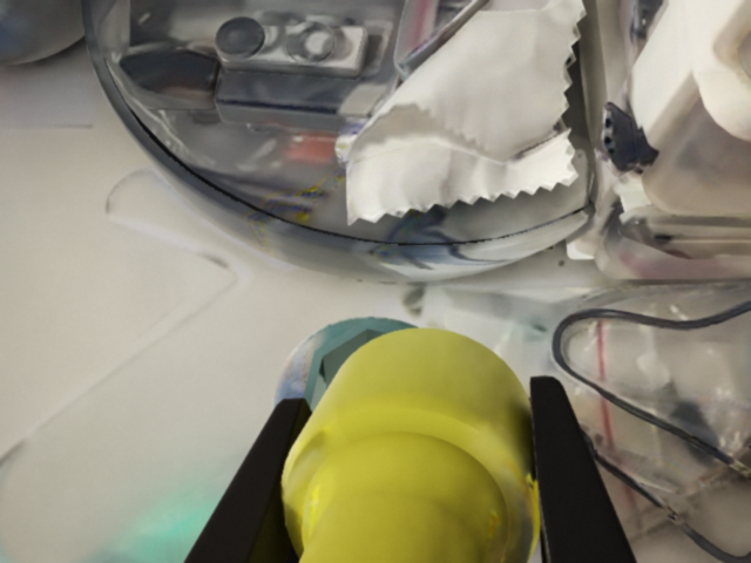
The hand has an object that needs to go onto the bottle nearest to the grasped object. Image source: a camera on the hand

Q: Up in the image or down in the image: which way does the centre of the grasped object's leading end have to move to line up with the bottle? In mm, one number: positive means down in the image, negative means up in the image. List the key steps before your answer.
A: Lower end at [428, 428], bottle at [380, 395]
Gap along the axis ≈ 9.1 mm
Pushed straight on, it lands at [423, 438]
Its miss has a component of 42.4 px down in the image
Scale that way ≈ 6.81 px/mm
Offset = 42.4 / 6.81 = 6.2 mm
=> -6.2

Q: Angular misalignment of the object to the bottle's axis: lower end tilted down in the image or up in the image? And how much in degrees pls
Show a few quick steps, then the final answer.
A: Lower end at [428, 428]
30 mm back along its center line: [398, 547]
If it were straight, that would be at [455, 379]
The difference has a component of 162.0 px down in the image
At about 10.12 px/mm, that's 162.0 / 10.12 = 16.0 mm
Its top leans asin(16.0 / 30) = 32° that way, so its lower end points up in the image
=> 32° up

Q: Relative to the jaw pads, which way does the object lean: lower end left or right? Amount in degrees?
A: 1° right

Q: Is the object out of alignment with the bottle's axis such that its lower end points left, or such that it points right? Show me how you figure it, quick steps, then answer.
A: Lower end at [428, 428]
30 mm back along its center line: [398, 547]
If it were straight, that would be at [455, 379]
The difference has a component of 56.1 px left
At about 9.94 px/mm, that's 56.1 / 9.94 = 5.6 mm
Its top leans asin(5.6 / 30) = 11° that way, so its lower end points right
=> Right
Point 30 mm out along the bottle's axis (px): [389, 342]
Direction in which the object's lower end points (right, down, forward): [0.16, -0.23, 0.96]
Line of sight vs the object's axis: 24°
